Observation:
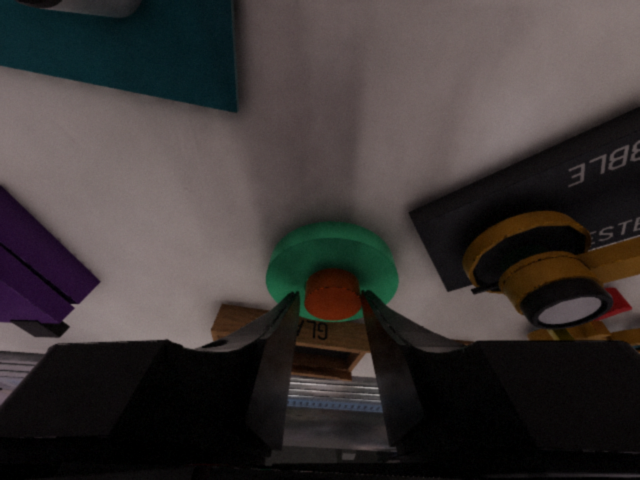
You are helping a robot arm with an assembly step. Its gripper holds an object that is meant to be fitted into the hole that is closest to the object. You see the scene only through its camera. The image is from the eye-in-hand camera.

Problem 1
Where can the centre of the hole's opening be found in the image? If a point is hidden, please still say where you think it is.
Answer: (331, 288)
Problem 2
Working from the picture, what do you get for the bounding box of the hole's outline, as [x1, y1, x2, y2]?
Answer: [304, 270, 358, 303]
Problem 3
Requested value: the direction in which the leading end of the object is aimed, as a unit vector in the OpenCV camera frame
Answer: [0.02, -0.64, 0.77]
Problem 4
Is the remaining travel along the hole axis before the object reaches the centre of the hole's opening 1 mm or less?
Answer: yes
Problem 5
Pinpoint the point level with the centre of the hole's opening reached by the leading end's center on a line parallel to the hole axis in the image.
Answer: (332, 285)
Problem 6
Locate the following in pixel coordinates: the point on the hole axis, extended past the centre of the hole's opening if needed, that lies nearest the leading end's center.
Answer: (331, 289)
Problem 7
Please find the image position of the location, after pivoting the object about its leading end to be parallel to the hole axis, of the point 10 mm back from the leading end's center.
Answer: (332, 298)
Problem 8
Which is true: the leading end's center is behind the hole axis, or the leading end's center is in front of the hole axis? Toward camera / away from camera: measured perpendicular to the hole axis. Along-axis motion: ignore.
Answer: in front
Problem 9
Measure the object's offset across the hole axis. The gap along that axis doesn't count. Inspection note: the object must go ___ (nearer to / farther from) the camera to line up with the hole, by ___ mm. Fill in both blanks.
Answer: Farther from, 3.2 mm
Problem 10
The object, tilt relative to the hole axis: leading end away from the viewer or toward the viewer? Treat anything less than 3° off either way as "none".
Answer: none
